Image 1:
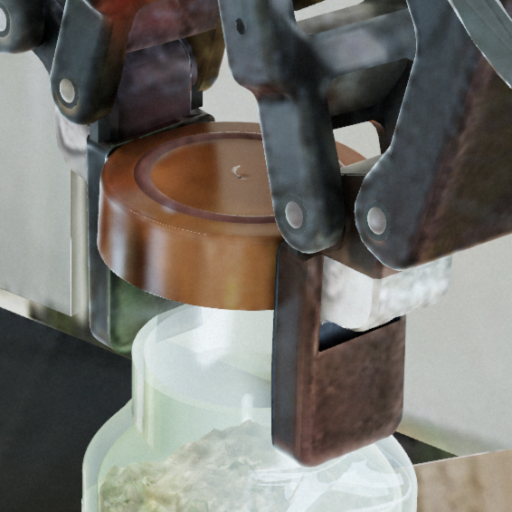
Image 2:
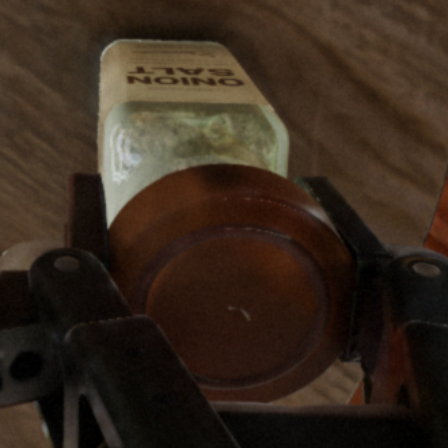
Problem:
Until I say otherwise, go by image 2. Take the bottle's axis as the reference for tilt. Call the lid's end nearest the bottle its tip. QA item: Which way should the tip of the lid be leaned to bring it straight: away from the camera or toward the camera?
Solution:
The tip should be leaned 4° away from the camera.
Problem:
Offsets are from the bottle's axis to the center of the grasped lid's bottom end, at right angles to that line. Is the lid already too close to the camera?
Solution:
Yes
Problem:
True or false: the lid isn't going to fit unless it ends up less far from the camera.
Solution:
False
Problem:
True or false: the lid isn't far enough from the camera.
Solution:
True
